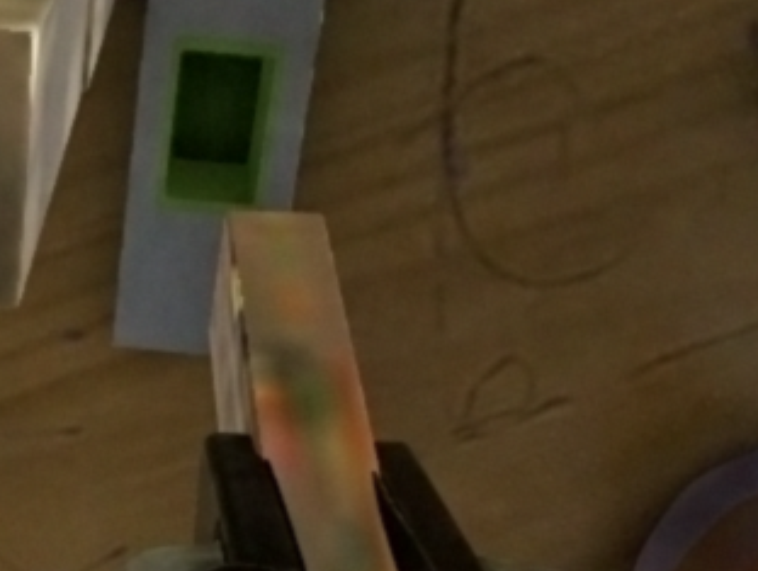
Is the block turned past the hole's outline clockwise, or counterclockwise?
counterclockwise
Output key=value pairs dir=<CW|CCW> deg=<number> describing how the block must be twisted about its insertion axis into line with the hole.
dir=CW deg=2.0
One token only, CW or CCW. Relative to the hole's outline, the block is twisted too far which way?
CCW
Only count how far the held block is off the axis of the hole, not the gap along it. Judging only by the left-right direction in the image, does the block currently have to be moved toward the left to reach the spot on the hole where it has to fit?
Yes
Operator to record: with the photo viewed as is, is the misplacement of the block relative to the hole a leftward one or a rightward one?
Rightward
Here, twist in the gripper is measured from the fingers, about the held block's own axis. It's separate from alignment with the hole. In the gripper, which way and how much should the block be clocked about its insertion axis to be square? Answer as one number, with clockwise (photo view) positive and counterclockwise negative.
1.6°
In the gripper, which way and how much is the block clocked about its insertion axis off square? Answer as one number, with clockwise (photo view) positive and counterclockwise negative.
-1.6°
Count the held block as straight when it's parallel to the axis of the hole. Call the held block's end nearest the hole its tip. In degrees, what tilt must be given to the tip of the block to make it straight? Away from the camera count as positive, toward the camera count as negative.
+16.1°
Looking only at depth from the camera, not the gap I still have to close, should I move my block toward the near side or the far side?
Toward the near side.
